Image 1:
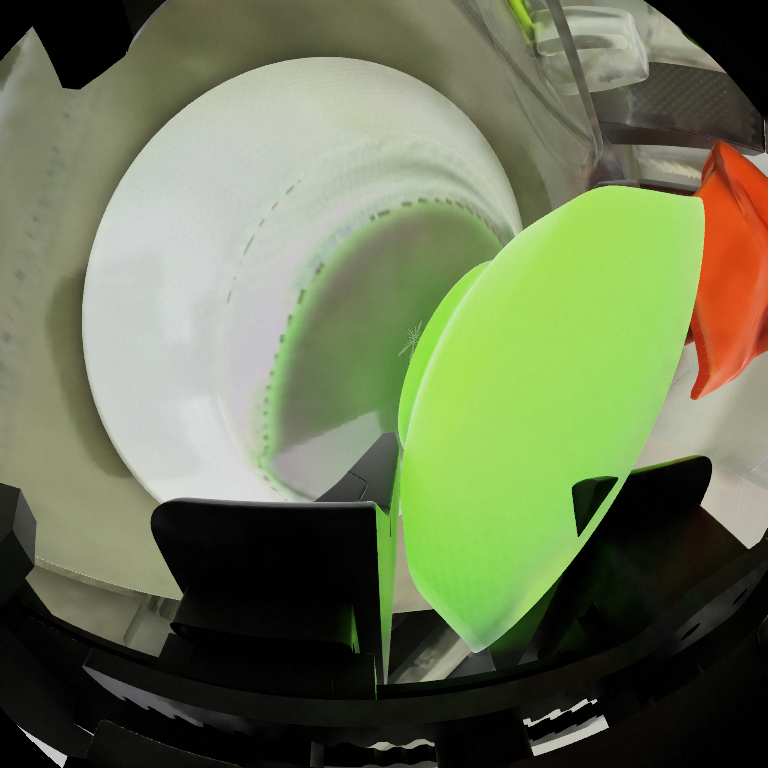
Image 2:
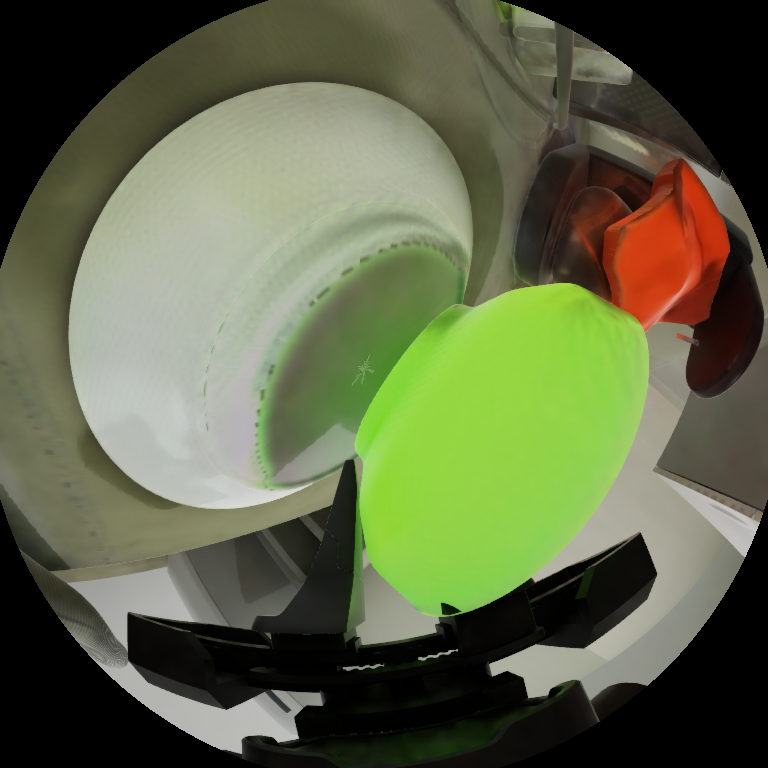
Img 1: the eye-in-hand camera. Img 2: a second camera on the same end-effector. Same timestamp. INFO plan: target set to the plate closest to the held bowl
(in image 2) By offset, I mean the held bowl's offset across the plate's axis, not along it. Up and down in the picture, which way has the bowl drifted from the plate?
Up
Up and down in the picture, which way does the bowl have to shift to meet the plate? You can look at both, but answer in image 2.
Down
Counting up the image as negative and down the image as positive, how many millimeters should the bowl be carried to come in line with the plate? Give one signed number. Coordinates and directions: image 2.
+9.0 mm
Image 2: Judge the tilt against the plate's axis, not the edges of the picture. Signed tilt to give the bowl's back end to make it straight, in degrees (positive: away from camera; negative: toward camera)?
-11°
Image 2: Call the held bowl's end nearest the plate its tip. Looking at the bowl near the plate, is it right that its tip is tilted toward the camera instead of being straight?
Yes
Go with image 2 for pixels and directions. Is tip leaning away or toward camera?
toward
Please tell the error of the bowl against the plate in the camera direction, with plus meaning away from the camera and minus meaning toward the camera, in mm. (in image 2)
+18.0 mm
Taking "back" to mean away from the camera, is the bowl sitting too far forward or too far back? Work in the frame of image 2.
too far back
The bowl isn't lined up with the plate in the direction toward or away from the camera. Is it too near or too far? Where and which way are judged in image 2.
Too far
